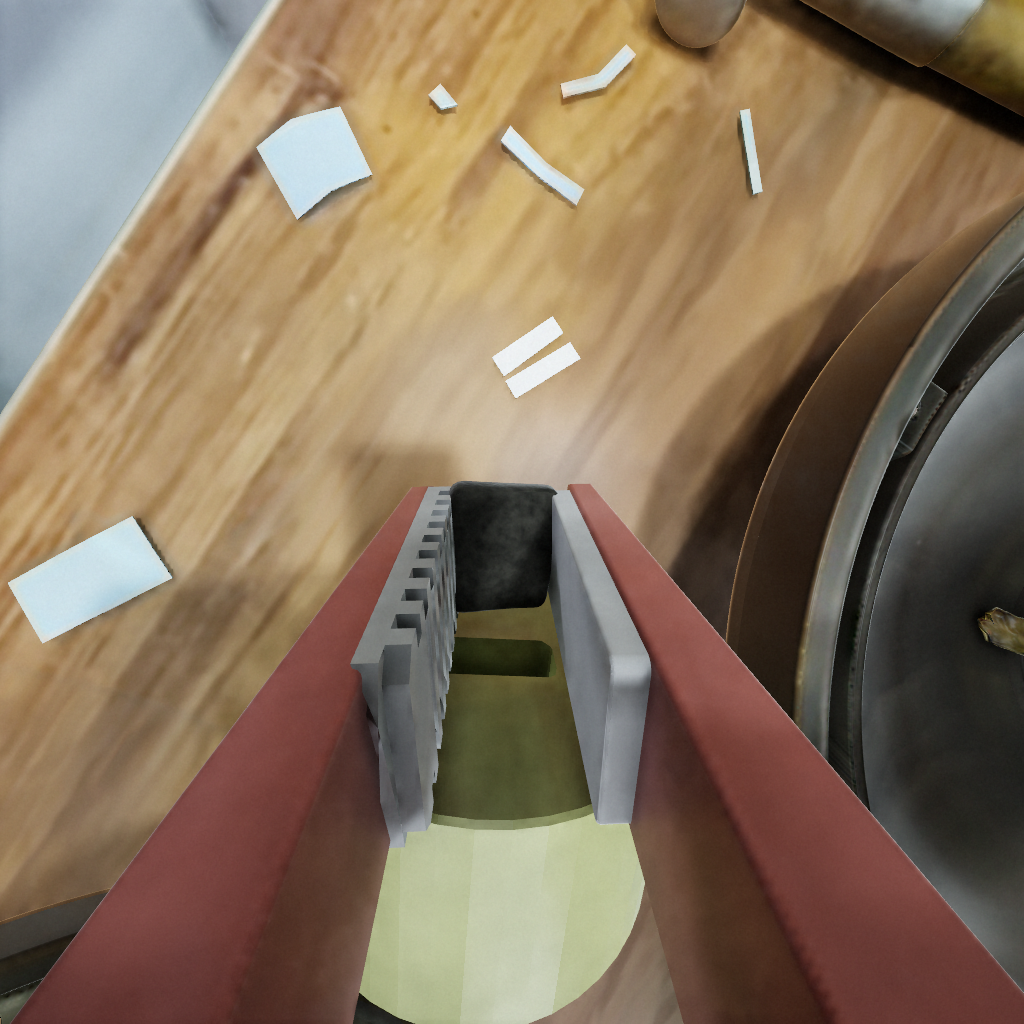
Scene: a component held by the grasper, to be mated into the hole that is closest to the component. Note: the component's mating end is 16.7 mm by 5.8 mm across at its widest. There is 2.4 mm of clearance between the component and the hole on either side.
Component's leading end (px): (498, 607)
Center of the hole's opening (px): (491, 655)
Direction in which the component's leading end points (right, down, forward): [-0.08, 0.93, 0.36]
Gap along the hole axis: 8.2 mm
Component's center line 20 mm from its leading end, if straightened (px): (508, 490)
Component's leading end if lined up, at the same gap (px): (494, 611)
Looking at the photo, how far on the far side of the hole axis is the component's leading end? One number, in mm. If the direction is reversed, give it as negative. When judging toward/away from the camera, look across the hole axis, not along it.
+1.6
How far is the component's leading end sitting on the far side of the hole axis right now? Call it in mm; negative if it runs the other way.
+1.6
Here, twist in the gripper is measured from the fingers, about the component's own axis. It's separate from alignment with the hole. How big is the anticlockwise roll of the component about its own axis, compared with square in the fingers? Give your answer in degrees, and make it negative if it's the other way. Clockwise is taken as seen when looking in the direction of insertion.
+9
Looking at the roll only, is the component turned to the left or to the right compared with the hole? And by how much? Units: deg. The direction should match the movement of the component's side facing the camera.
Right, 8 degrees
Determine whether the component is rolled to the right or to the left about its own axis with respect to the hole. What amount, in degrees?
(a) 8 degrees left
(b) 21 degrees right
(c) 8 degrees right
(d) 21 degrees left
c
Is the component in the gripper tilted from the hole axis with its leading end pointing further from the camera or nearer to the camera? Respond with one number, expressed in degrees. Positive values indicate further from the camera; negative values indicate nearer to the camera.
+5
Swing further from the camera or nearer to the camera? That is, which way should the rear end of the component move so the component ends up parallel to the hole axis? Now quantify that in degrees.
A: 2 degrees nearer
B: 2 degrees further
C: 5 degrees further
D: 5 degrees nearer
C
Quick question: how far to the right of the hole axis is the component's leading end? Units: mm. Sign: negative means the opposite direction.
+0.6
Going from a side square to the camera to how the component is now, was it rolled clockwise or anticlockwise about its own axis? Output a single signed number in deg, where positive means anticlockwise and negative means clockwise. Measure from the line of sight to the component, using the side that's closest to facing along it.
+11
